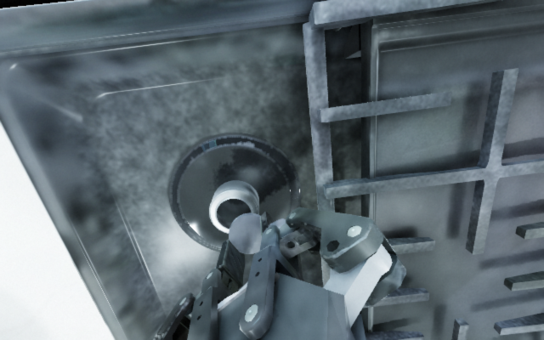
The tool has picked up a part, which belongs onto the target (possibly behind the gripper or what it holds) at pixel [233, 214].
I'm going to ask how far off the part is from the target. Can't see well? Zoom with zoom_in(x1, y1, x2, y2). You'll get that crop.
zoom_in(200, 180, 310, 290)
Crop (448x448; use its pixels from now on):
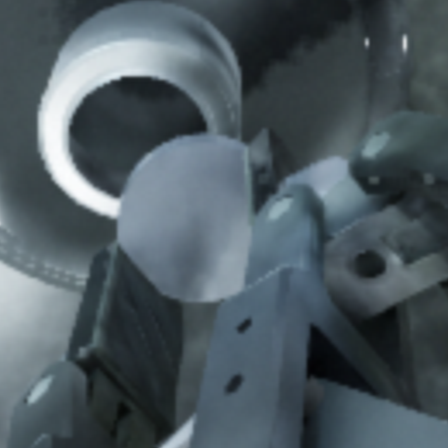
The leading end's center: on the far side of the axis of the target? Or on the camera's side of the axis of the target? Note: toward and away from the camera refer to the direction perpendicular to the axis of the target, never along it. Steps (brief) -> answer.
Leading end at x=202, y=211, target at x=138, y=138
Gap along the axis ≈ 11.8 mm
Pushed straight on, it lands at x=204, y=181
Its miss has a component of 37.5 px away from the camera
Scale that way ≈ 4.07 px/mm
Offset = 37.5 / 4.07 = 9.2 mm
Answer: far side
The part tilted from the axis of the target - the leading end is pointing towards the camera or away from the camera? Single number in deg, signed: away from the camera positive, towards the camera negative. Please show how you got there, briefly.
If it were straight, the part would be seen about 33° from end-on
It's seen about 25° from end-on
Its rear end leans 33 - 25 = 8° towards the camera, so its leading end points away from the camera
Answer: 8
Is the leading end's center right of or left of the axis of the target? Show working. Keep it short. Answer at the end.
Leading end at x=202, y=211, target at x=138, y=138
Gap along the axis ≈ 11.8 mm
Pushed straight on, it lands at x=204, y=181
Its miss has a component of 70.2 px right
Scale that way ≈ 4.54 px/mm
Offset = 70.2 / 4.54 = 15.5 mm
Answer: right
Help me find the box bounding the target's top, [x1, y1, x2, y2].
[63, 71, 212, 204]
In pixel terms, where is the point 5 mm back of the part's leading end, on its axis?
x=202, y=222
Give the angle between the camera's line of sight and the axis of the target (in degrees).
28 deg
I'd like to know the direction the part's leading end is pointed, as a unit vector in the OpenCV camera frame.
[-0.10, -0.15, 0.98]
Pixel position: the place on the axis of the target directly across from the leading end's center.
x=132, y=166
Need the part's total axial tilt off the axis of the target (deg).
7 deg
